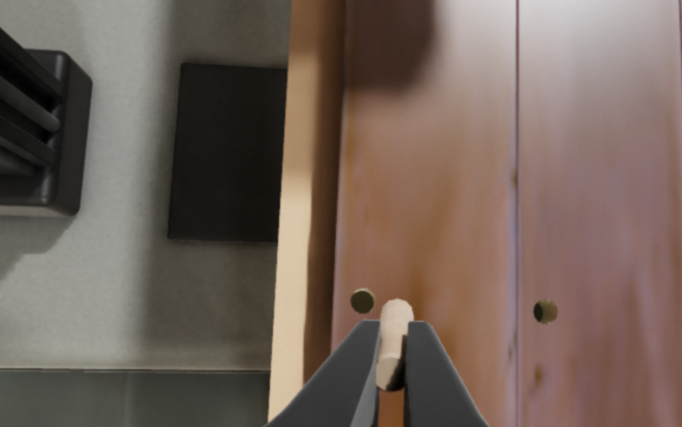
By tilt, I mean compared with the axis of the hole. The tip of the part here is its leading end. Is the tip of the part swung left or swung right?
It's swung right.
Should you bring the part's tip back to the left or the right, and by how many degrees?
The left, 5°
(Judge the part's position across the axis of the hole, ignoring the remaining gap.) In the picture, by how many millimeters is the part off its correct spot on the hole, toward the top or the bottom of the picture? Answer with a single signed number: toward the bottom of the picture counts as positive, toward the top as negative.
+3.4 mm
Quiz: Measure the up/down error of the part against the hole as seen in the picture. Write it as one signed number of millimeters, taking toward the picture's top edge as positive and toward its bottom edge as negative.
-3.4 mm
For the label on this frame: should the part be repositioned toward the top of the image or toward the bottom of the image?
Top
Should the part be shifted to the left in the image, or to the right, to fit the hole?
It should be shifted to the left.
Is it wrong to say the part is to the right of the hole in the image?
No
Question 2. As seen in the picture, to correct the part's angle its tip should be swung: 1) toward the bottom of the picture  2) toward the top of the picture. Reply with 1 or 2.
1
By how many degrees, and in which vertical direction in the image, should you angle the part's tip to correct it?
17° down
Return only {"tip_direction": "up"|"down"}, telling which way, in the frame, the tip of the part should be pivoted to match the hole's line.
{"tip_direction": "down"}
